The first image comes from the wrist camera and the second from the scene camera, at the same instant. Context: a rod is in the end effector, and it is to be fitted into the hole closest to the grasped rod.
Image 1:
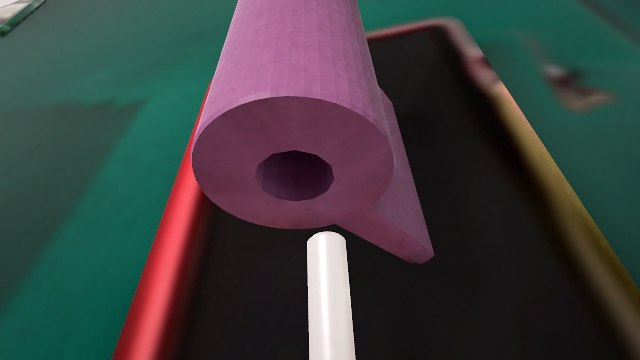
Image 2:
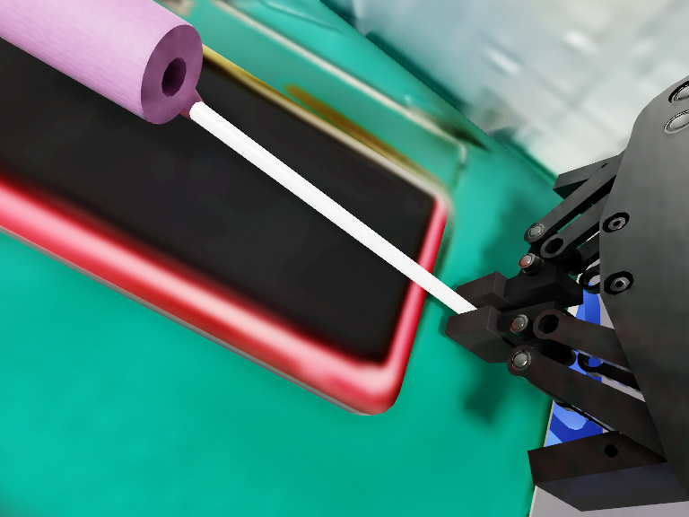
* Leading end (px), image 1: x=326, y=236
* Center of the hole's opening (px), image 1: x=294, y=178
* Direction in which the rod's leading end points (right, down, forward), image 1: [-0.04, -0.86, 0.50]
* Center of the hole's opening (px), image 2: x=174, y=77
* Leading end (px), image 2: x=193, y=108
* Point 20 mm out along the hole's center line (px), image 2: x=257, y=126
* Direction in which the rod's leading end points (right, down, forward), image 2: [-0.79, -0.56, -0.26]
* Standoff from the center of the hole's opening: 3.2 mm
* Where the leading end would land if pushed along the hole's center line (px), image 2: x=181, y=101
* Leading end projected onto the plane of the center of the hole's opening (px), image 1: x=325, y=214
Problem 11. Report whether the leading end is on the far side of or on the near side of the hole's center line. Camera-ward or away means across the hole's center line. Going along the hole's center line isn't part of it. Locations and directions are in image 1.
Far side
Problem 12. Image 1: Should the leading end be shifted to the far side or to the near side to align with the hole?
Near side
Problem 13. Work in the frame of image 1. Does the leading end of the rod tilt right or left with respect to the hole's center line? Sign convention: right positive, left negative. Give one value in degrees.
-1
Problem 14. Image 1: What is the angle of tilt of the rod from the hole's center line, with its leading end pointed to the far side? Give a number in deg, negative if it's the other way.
-9
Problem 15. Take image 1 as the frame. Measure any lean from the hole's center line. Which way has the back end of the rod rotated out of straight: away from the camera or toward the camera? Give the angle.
Away from the camera, 9°
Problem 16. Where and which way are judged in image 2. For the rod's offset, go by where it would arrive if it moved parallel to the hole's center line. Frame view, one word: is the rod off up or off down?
down
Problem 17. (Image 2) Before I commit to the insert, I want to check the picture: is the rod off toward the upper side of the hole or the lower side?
It's off toward the lower side in the picture.
